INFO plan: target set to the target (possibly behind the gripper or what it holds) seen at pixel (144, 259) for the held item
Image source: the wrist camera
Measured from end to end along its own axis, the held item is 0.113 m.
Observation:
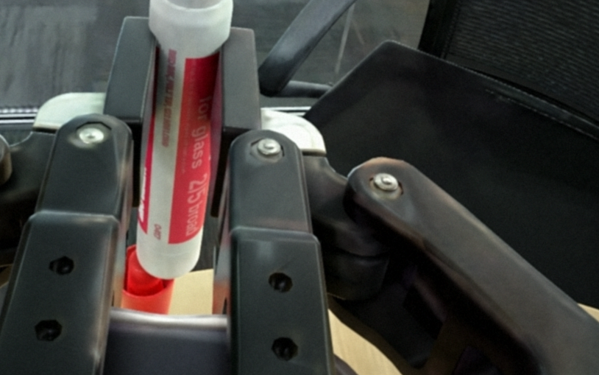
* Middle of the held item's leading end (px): (167, 252)
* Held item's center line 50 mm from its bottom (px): (178, 134)
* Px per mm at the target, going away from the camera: 2.9
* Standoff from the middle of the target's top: 2 mm
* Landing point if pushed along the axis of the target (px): (167, 255)
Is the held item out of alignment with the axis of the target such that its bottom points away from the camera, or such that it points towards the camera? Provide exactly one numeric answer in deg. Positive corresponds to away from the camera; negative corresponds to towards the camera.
1
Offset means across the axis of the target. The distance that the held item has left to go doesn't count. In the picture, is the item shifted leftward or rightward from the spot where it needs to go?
It's shifted rightward.
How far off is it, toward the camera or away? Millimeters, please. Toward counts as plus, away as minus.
-1 mm
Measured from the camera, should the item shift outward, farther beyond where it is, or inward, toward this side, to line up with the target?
Inward
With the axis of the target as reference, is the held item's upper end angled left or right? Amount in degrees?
Right, 3°
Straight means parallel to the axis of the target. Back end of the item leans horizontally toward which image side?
Right
